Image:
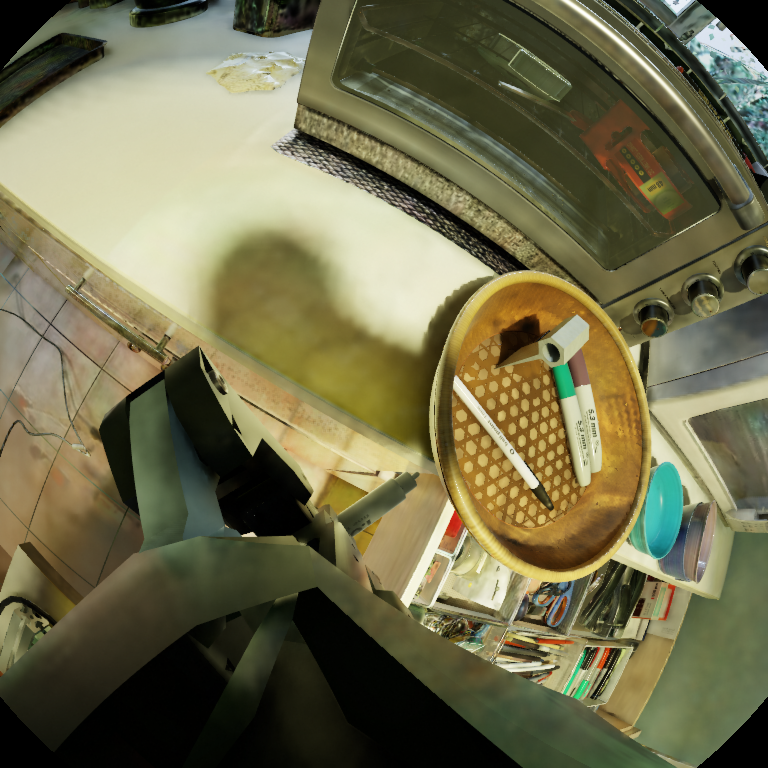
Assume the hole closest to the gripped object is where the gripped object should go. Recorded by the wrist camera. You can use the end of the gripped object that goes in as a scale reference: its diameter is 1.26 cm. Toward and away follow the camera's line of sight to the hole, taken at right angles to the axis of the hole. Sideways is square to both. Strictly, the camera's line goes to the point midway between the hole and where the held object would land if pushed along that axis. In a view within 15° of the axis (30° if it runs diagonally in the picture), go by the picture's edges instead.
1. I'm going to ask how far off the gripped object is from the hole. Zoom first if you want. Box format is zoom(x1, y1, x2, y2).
zoom(270, 320, 610, 660)
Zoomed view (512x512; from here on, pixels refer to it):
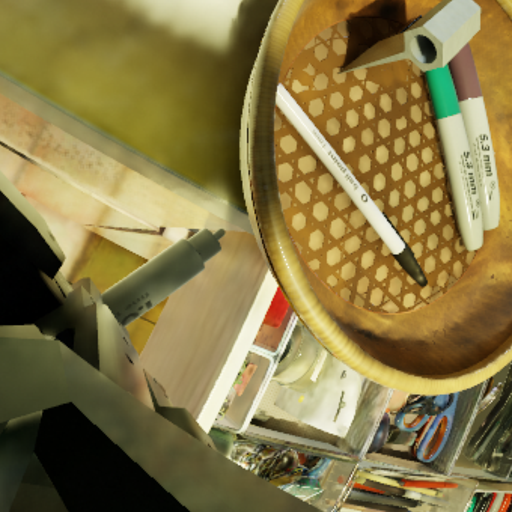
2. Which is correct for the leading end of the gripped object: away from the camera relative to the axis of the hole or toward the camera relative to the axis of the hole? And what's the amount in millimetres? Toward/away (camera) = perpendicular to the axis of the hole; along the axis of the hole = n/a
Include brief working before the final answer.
Leading end at [224, 230], hole at [423, 49]
Gap along the axis ≈ 129.4 mm
Pushed straight in, it lands at [436, 49]
Its miss has a component of 9.9 px toward the camera
Scale that way ≈ 1.62 px/mm
Offset = 9.9 / 1.62 = 6.1 mm
Answer: 6.1 mm toward
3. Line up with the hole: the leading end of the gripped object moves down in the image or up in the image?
Up
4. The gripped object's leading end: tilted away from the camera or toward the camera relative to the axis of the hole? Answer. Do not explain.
Away
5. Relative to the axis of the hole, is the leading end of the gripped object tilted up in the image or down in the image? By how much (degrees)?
1 degree down
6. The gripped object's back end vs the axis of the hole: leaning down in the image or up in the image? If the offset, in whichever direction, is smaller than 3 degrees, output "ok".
ok
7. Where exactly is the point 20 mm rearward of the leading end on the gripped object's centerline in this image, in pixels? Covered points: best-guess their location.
[174, 265]
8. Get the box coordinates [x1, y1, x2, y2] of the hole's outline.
[410, 34, 436, 63]
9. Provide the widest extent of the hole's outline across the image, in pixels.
32
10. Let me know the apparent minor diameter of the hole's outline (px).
23
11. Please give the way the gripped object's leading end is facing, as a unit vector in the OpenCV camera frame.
[0.79, -0.45, 0.41]
